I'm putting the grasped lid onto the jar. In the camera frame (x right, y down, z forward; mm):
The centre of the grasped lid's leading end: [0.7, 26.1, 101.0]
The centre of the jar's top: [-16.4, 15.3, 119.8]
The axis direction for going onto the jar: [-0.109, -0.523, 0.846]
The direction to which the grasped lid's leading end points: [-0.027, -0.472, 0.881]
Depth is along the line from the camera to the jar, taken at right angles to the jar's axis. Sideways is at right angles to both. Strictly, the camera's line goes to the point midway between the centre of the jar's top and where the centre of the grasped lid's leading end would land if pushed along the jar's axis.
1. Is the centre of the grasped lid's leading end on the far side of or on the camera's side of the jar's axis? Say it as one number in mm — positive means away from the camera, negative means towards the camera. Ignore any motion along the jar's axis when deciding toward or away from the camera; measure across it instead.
-0.4

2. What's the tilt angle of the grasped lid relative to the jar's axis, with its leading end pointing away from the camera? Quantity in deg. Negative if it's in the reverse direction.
4

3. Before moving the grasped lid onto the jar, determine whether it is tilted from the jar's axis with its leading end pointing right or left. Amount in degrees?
5° right

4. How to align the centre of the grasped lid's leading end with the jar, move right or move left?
Left
